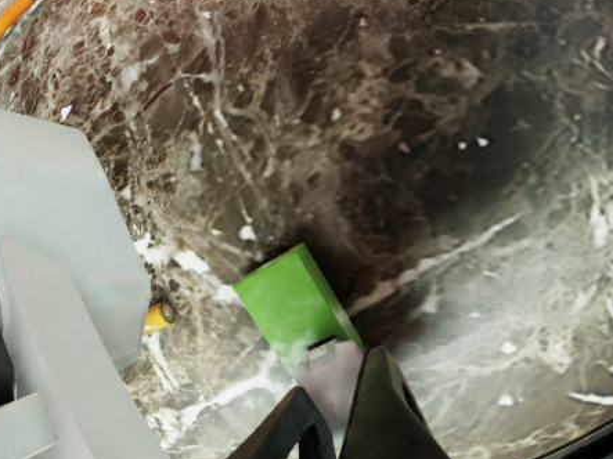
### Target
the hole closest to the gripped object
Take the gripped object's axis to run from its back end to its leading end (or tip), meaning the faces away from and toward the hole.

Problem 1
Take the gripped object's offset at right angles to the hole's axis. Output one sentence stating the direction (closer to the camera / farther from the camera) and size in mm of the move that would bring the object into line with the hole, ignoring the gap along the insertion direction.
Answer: Move it 3.0 mm farther from the camera.
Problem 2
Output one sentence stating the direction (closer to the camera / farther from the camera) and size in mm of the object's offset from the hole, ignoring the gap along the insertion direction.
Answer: The object is 3.0 mm closer to the camera.
